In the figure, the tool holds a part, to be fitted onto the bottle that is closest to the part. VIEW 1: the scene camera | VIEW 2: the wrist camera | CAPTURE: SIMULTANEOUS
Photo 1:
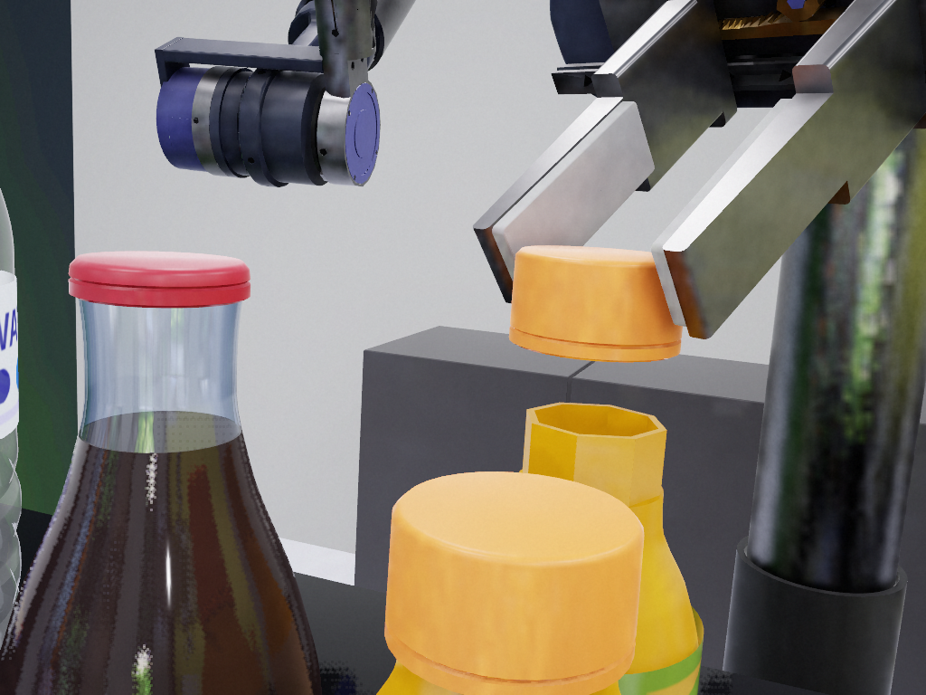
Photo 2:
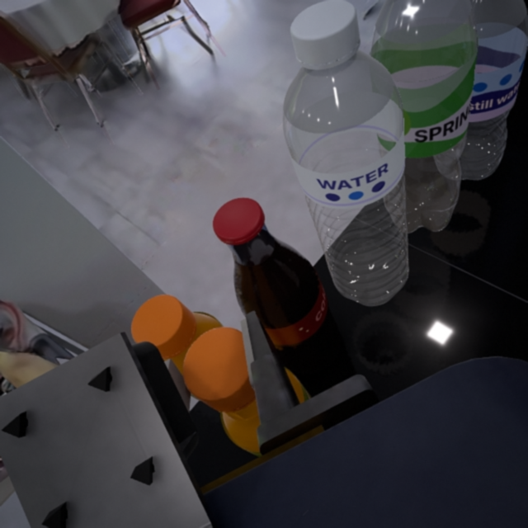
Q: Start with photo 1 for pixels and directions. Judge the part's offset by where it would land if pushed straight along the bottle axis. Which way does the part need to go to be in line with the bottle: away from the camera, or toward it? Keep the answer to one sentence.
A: It needs to go toward the camera.
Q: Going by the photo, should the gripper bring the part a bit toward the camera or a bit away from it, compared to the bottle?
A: A bit toward the camera, 2.8 mm.
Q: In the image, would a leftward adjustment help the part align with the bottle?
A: No
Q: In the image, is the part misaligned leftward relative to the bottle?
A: Yes
